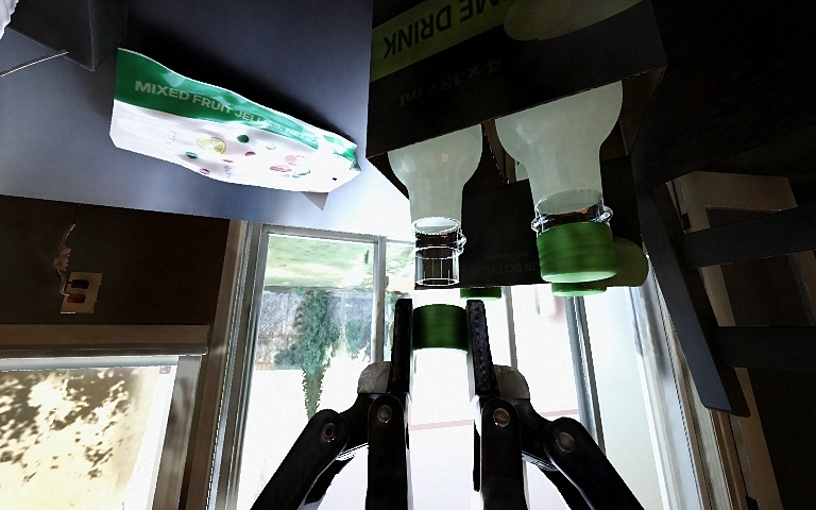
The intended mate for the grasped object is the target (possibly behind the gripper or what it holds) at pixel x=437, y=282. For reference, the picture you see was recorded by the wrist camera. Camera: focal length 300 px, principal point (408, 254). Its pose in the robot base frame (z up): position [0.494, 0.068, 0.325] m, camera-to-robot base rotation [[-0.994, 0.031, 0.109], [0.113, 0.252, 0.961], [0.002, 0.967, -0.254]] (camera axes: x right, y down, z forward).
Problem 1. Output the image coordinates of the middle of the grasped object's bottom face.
(439, 312)
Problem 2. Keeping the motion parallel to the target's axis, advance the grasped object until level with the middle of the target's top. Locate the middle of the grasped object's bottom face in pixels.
(438, 282)
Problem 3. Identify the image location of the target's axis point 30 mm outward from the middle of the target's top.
(439, 350)
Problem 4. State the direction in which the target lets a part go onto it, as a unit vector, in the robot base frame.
[0.00, 0.00, -1.00]
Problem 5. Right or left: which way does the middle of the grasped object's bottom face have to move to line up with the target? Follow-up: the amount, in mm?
Left, 0.6 mm
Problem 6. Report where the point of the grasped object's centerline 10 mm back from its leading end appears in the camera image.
(439, 334)
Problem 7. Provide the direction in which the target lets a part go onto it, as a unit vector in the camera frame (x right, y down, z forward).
[0.00, -0.97, 0.25]
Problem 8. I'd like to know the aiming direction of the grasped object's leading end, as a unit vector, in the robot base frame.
[0.00, 0.23, -0.97]
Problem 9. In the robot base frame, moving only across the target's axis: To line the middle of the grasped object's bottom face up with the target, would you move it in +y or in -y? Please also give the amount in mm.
Can't tell exactly from this view: probably between 10.0 mm -y and 3.0 mm +y. A closer look or another angle would help.
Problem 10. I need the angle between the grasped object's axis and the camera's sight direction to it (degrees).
73°
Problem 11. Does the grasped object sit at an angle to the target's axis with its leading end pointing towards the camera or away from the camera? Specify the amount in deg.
Away, 13°
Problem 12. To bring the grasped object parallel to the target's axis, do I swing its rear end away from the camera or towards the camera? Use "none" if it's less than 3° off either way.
Away
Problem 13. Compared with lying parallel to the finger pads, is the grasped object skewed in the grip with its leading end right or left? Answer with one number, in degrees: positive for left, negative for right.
0
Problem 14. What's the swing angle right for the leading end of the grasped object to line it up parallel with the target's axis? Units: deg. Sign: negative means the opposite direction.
0
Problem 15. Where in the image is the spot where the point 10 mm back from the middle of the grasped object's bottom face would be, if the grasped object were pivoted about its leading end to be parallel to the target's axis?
(440, 335)
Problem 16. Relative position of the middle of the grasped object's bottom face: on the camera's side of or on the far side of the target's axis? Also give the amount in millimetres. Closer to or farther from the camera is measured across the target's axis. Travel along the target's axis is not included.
Unclear from this view: probably between 10.0 mm to the camera's side and 3.0 mm to the far side. A closer look or another angle would help.
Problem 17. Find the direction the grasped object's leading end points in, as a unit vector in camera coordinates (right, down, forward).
[0.03, -0.88, 0.47]
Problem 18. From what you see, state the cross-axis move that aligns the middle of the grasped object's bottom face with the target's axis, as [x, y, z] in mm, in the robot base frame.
[0.6, -0.4, 0.0]
